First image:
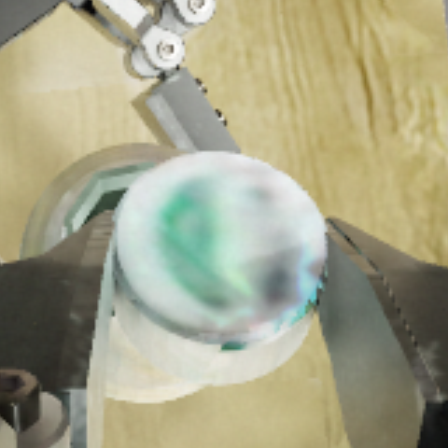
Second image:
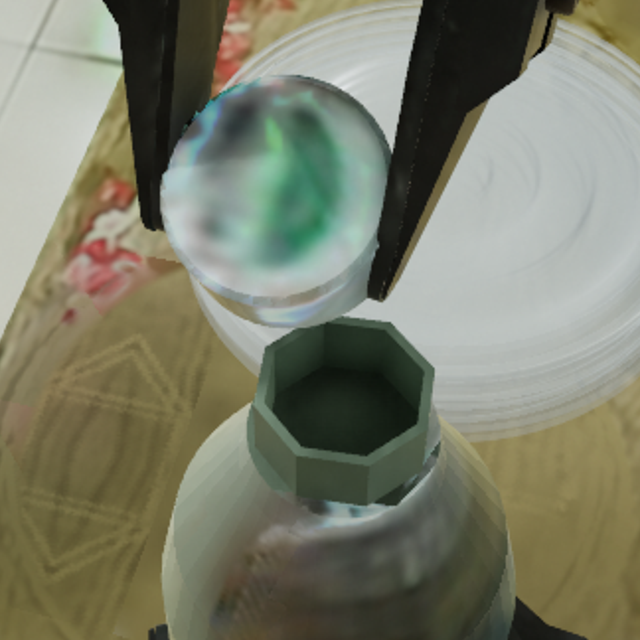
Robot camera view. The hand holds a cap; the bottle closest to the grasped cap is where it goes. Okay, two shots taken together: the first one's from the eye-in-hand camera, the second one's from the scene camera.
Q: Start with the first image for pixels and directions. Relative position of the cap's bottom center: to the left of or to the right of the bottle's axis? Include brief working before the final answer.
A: Bottom at (212, 291), bottle at (136, 233)
Gap along the axis ≈ 18.5 mm
Pushed straight on, it lands at (204, 300)
Its miss has a component of 68.0 px to the right
Scale that way ≈ 5.92 px/mm
Offset = 68.0 / 5.92 = 11.5 mm
Answer: right

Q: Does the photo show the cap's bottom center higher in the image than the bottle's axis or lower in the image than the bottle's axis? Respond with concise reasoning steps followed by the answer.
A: Bottom at (212, 291), bottle at (136, 233)
Gap along the axis ≈ 18.5 mm
Pushed straight on, it lands at (204, 300)
Its miss has a component of 67.1 px toward the bottom of the picture
Scale that way ≈ 5.89 px/mm
Offset = 67.1 / 5.89 = 11.4 mm
Answer: lower

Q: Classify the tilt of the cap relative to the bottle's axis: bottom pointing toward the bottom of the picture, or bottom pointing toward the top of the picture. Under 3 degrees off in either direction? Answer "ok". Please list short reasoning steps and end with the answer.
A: Bottom at (212, 291)
10 mm back along its center line: (218, 256)
If it were straight, that would be at (217, 285)
The difference has a component of 29.0 px toward the top of the picture
At about 7.22 px/mm, that's 29.0 / 7.22 = 4.0 mm
Its top leans asin(4.0 / 10) = 24° that way, so its bottom points toward the bottom of the picture
Answer: down

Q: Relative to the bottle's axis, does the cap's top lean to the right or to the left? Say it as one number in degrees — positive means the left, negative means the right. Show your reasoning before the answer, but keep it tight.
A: Bottom at (212, 291)
10 mm back along its center line: (218, 256)
If it were straight, that would be at (217, 285)
The difference has a component of 1.6 px to the right
At about 7.26 px/mm, that's 1.6 / 7.26 = 0.2 mm
Its top leans asin(0.2 / 10) = 1° that way, so its bottom points to the left
Answer: -1

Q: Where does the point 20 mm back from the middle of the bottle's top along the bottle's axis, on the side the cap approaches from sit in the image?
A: (134, 213)

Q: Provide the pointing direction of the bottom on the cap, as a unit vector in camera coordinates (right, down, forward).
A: [0.00, 0.46, 0.89]

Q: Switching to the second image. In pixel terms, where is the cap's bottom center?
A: (292, 218)

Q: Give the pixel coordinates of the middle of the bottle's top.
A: (344, 386)

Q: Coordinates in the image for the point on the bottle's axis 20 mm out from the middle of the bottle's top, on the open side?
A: (347, 300)

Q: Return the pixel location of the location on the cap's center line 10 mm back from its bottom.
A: (279, 195)

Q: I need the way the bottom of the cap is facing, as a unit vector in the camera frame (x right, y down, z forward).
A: [0.27, 0.25, 0.93]

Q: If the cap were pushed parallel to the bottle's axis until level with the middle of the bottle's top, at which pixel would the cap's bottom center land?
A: (293, 300)

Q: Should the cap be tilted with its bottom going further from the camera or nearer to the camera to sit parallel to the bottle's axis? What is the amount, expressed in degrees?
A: nearer, 22 degrees
